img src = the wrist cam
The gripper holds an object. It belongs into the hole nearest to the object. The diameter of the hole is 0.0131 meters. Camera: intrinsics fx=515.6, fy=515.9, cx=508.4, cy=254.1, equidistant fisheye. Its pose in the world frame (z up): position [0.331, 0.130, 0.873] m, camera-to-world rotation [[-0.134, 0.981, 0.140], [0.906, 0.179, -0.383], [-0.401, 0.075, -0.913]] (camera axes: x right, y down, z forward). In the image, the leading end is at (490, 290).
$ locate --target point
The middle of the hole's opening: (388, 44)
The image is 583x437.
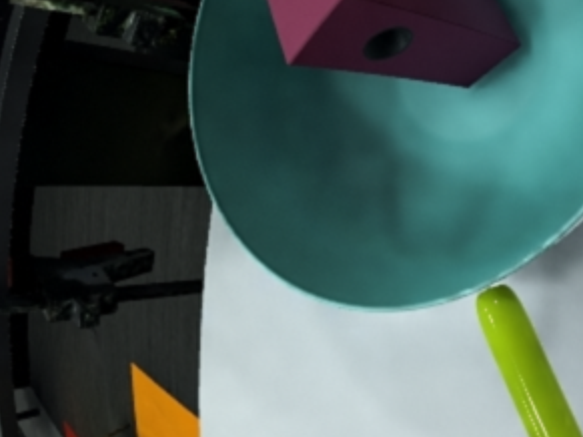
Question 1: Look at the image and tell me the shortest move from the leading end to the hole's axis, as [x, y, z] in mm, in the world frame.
[-0.7, 1.0, -1.3]
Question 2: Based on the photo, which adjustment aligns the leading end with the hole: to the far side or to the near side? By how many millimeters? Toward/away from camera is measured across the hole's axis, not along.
0.6 mm to the far side
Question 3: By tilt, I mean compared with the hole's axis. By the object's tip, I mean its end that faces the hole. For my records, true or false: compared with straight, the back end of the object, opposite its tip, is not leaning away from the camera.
True
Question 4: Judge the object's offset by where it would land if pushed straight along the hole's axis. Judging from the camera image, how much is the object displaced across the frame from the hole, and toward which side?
1.7 mm toward the left
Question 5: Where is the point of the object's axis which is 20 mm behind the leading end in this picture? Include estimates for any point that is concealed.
(524, 365)
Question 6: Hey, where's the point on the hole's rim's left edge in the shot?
(367, 53)
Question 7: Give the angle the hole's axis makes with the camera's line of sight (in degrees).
57
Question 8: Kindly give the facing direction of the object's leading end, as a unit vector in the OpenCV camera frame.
[-0.40, -0.87, 0.27]
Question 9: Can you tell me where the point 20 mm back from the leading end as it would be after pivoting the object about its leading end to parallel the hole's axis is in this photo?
(525, 364)
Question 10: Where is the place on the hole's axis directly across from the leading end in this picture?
(497, 287)
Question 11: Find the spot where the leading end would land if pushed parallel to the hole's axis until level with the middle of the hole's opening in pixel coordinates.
(382, 45)
